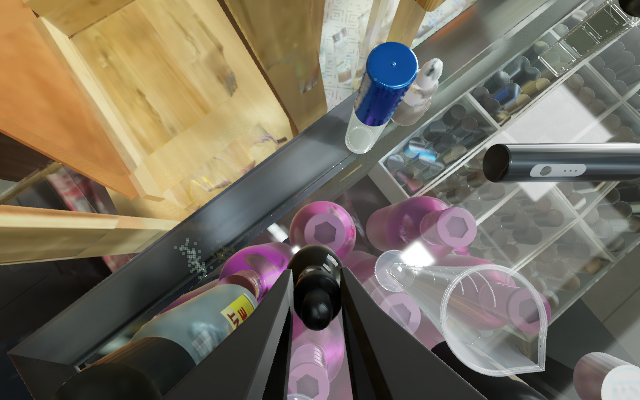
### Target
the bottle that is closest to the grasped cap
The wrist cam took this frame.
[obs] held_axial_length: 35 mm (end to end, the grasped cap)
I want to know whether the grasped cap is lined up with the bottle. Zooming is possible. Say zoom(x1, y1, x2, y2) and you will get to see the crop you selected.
zoom(260, 220, 360, 320)
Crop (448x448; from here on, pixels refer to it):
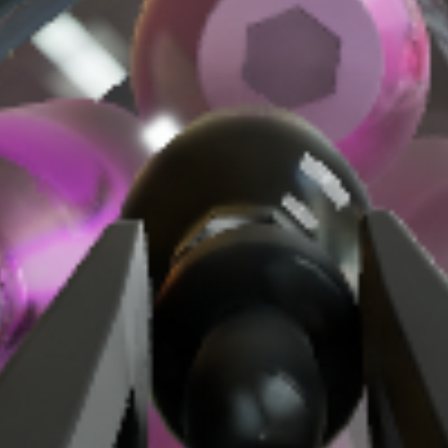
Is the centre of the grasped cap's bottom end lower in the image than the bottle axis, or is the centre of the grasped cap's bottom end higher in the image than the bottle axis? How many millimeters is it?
lower, 3.2 mm
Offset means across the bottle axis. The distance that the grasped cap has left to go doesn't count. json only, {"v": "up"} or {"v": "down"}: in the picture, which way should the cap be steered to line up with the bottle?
{"v": "up"}
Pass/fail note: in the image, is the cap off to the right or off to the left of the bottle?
Off to the right
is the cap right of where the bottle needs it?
yes
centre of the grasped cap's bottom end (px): (257, 327)
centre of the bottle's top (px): (243, 292)
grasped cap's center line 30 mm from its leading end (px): (253, 419)
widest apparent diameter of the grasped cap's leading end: 213 px
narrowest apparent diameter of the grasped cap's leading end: 204 px
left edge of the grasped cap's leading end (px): (154, 327)
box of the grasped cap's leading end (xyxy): [155, 222, 359, 434]
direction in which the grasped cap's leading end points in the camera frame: [0.00, 0.13, 0.99]
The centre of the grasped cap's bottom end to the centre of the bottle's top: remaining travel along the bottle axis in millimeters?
Can't tell exactly when looking along the axis: about 0 to 5 mm. A look from the side would settle it.
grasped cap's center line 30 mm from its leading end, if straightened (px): (255, 416)
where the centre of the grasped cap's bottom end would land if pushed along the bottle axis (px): (257, 322)
